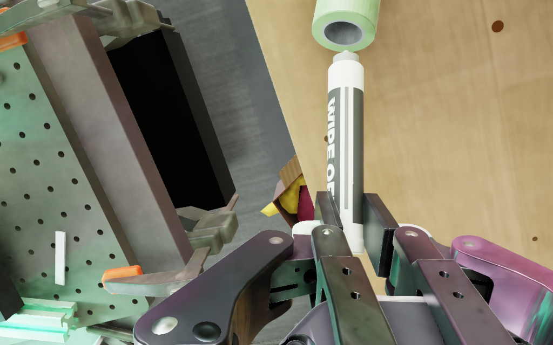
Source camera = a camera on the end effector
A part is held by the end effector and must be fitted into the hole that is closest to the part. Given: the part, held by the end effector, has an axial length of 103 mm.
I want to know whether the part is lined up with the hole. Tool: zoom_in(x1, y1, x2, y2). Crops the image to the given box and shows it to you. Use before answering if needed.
zoom_in(220, 0, 470, 250)
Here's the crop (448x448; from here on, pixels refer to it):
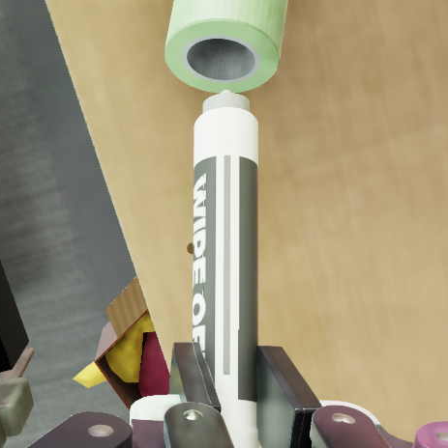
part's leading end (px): (226, 90)
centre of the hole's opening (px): (220, 60)
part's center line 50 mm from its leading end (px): (225, 258)
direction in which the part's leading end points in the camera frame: [0.04, -0.98, 0.18]
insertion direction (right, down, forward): [0.19, -0.95, 0.24]
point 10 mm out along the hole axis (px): (215, 88)
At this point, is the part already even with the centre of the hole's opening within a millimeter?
no
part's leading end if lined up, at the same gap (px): (213, 100)
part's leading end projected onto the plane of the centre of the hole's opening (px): (232, 49)
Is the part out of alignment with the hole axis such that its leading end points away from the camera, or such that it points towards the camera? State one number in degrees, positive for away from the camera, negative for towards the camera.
-4.5
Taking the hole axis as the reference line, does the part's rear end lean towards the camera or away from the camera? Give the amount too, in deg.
away, 4.5°
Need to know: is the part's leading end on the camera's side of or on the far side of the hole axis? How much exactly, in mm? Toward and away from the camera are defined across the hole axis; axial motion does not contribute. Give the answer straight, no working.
camera's side, 5.4 mm
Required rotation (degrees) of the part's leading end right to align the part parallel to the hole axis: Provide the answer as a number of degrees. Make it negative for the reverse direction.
8.2
